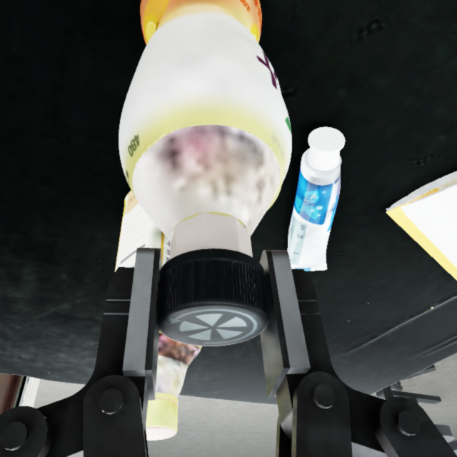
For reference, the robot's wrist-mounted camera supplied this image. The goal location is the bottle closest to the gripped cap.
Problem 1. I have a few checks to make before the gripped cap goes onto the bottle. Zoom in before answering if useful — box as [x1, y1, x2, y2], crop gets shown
[120, 190, 300, 370]
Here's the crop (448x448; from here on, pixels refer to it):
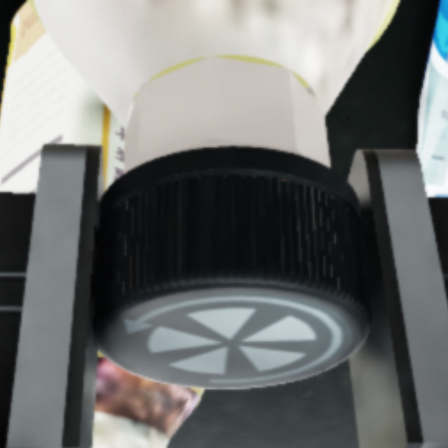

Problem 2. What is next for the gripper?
Swing the gripped cap's tail end 4° toward the camera, pivoting on its leading end. Then guide it straight on.
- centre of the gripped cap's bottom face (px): (229, 216)
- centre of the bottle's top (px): (227, 202)
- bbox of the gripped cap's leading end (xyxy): [97, 144, 359, 274]
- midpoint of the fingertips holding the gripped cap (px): (228, 231)
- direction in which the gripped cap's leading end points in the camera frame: [-0.04, -0.81, 0.58]
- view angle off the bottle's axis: 56°
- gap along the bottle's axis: 2 mm
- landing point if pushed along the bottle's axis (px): (229, 202)
